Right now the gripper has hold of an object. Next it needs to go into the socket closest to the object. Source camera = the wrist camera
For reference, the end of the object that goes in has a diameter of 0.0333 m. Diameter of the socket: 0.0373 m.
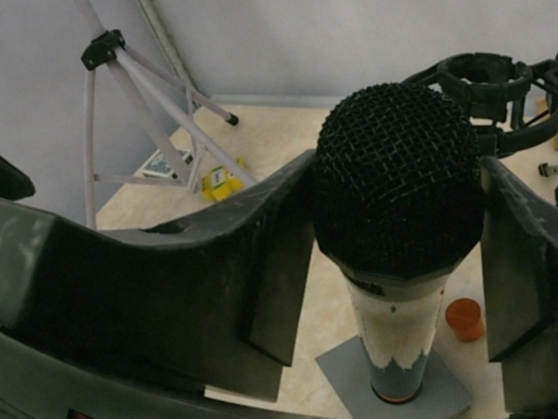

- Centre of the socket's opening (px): (397, 380)
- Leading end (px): (396, 380)
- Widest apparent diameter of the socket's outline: 53 px
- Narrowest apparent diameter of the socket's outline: 49 px
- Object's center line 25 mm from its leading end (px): (396, 371)
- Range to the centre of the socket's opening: 33.5 cm

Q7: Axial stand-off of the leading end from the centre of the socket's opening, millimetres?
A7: Unclear when looking along the axis: about 4 to 39 mm. A look from the side would settle it.
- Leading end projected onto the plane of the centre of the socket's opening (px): (396, 382)

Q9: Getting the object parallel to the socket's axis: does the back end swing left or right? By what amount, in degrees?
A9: 1 degree left

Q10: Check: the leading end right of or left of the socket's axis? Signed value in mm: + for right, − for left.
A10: -0.7

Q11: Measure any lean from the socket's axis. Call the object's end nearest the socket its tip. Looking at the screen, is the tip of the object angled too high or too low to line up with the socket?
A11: Too low

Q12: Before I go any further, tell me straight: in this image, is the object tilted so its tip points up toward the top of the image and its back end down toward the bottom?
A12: No

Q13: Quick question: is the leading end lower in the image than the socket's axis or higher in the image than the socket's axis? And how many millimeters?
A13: 1.6 mm lower

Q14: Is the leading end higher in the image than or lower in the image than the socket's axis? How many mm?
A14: 1.6 mm lower
